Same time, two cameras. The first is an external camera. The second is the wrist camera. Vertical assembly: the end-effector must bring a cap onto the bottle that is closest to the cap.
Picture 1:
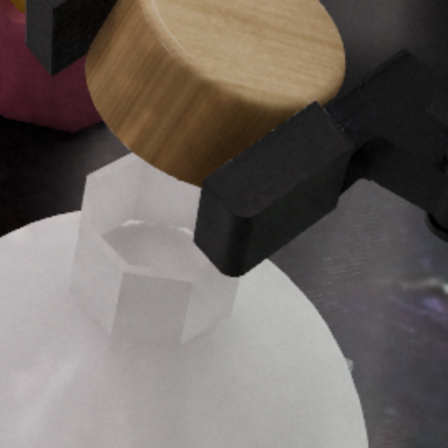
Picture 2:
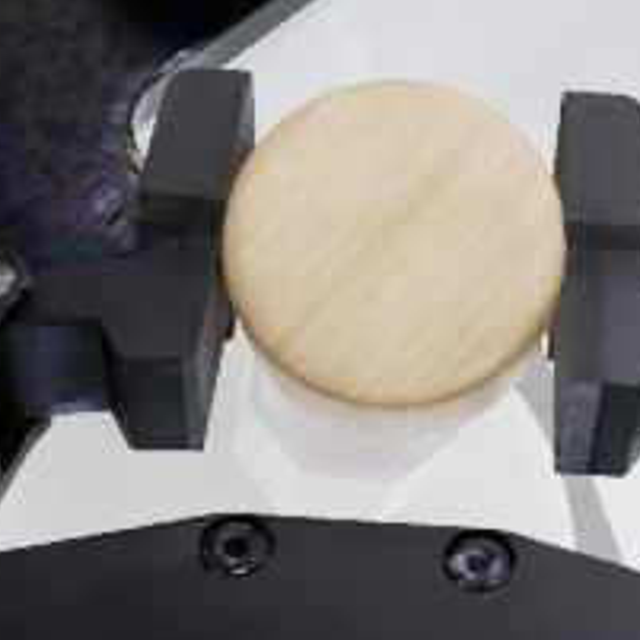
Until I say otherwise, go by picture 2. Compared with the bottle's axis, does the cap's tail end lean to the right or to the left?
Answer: Left

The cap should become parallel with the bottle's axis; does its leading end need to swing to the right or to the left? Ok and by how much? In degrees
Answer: Left, 5.9 deg

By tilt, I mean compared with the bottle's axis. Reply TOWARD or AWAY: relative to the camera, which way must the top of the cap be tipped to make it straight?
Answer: AWAY

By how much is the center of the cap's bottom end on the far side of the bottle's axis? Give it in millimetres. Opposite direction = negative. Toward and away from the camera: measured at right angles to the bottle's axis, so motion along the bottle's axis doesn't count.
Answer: -0.2

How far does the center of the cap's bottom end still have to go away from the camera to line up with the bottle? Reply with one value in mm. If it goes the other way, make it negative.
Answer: +0.2
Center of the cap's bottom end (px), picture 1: (188, 104)
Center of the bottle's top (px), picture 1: (165, 213)
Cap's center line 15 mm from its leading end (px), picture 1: (240, 26)
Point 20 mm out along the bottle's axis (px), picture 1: (186, 112)
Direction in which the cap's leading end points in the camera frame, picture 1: [-0.46, 0.68, 0.58]
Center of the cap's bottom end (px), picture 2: (396, 284)
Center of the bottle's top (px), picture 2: (359, 377)
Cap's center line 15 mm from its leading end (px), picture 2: (394, 238)
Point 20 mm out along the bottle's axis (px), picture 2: (393, 287)
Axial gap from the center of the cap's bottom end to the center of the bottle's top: 21.2 mm
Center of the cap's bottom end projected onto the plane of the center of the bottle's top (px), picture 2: (359, 379)
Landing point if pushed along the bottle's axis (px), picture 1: (166, 212)
